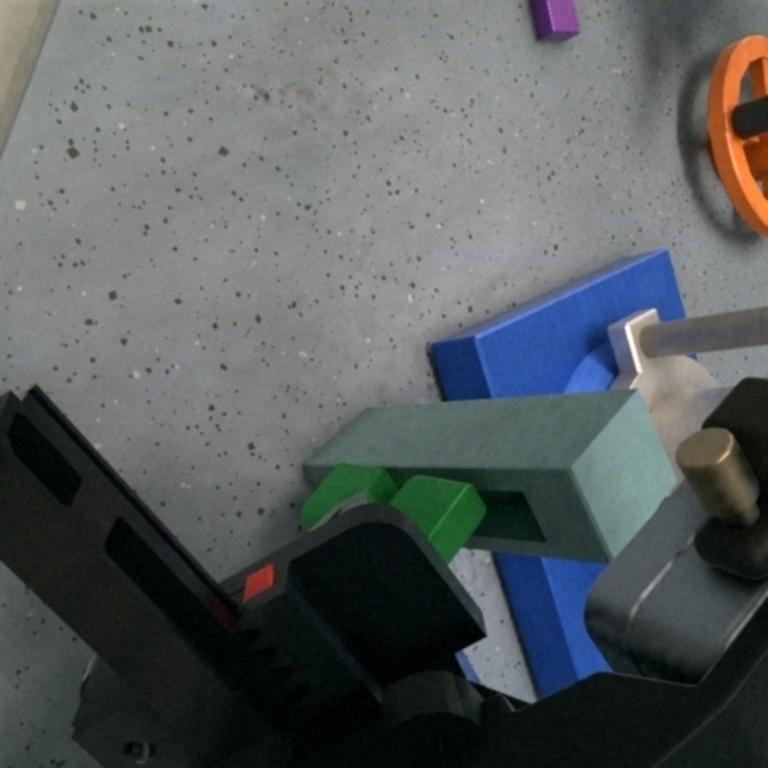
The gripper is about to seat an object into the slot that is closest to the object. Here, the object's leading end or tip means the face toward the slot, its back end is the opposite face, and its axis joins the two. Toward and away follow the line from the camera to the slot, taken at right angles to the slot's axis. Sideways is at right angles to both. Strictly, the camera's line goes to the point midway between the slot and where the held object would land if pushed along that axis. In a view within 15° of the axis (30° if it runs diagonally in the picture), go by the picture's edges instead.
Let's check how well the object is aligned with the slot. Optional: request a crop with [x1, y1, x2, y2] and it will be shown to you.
[210, 350, 600, 740]
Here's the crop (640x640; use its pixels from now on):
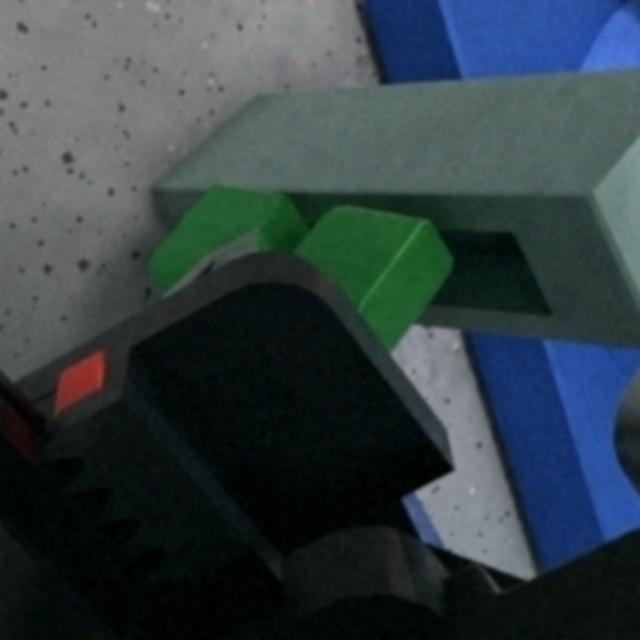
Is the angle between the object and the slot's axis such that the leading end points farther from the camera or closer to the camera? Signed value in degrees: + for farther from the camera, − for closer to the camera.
-7
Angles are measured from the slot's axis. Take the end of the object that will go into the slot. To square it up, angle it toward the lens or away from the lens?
Away from the lens
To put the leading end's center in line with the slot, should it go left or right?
right
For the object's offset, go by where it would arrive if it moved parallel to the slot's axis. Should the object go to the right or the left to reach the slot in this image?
The right
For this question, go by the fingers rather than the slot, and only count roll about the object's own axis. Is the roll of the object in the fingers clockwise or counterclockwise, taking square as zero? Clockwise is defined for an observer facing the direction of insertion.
clockwise
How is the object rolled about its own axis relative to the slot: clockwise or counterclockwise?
clockwise
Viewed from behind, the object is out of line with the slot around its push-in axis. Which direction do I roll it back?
Counterclockwise
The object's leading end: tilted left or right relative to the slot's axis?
left
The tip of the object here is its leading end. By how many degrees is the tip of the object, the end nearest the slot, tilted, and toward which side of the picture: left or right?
6° to the left
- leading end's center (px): (328, 218)
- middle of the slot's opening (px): (401, 265)
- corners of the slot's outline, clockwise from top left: (271, 222), (513, 232), (554, 317), (311, 293)
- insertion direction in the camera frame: [0.63, -0.53, 0.57]
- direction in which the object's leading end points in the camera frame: [0.59, -0.66, 0.47]
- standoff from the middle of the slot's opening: 2.4 mm
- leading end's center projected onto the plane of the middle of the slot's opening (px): (338, 209)
